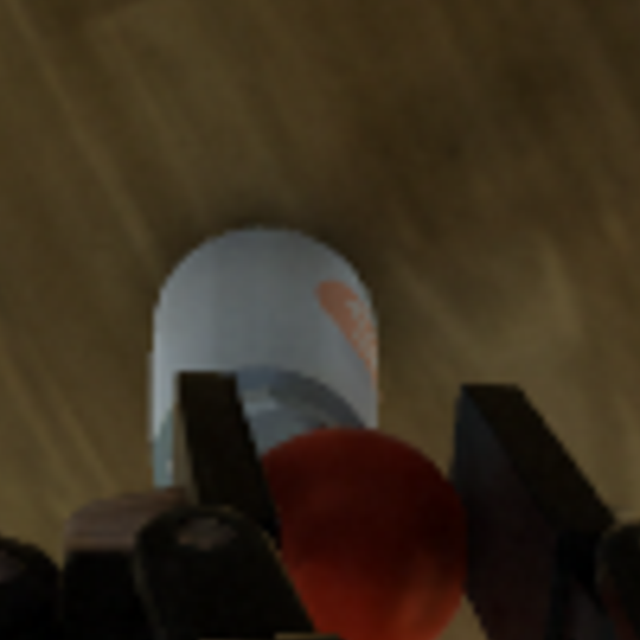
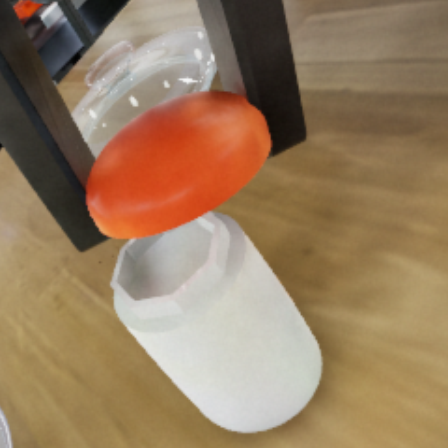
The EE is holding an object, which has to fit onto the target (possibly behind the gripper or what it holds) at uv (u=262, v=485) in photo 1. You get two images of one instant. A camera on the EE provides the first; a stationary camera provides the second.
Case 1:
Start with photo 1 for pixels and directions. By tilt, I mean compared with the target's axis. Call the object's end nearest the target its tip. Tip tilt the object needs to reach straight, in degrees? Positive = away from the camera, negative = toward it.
-10°

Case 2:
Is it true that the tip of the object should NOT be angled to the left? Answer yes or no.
yes

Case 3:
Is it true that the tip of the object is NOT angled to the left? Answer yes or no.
no

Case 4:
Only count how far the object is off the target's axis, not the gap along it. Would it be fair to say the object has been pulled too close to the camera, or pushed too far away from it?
pushed

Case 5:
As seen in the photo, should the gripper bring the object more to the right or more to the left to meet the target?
It should bring it more to the left.
